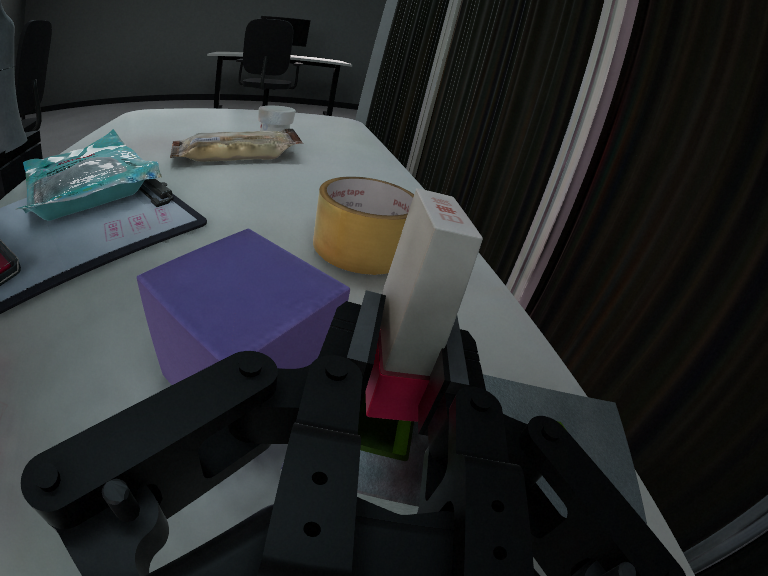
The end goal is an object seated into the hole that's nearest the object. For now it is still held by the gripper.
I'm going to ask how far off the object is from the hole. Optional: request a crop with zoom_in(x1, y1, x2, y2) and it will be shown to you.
zoom_in(220, 120, 580, 480)
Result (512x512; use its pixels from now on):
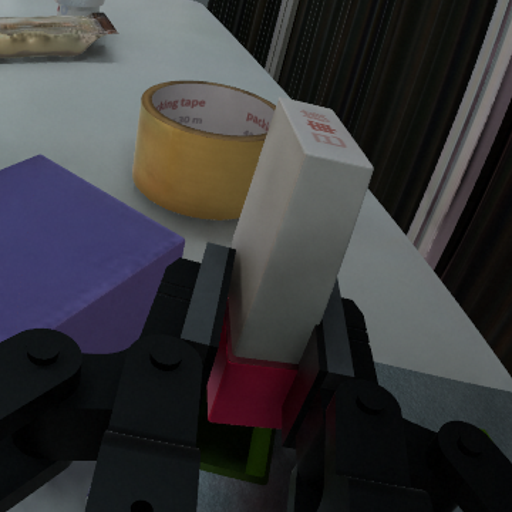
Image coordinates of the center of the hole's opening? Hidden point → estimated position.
[235, 403]
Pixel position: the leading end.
[240, 367]
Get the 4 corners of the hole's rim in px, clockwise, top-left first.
[212, 340], [282, 359], [264, 478], [179, 456]
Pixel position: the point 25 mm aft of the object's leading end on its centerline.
[268, 288]
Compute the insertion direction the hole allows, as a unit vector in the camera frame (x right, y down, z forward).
[-0.20, 0.80, 0.57]
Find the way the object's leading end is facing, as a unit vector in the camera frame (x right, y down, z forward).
[-0.23, 0.83, 0.50]
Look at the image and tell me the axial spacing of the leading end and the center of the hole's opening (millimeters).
15.0
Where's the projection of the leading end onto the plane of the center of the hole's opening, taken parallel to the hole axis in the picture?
[229, 402]
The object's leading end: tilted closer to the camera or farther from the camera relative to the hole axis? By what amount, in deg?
5° closer
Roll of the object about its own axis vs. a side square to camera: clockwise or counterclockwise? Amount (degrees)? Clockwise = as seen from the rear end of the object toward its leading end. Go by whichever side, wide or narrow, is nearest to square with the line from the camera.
17° counterclockwise
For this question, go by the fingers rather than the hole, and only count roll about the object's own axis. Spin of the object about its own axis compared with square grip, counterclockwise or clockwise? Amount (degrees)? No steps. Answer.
8° counterclockwise
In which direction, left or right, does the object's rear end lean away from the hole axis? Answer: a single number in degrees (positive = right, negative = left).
1
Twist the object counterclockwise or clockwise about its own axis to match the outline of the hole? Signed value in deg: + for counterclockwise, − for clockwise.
-12
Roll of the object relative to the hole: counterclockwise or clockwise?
Counterclockwise
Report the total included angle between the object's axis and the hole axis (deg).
5
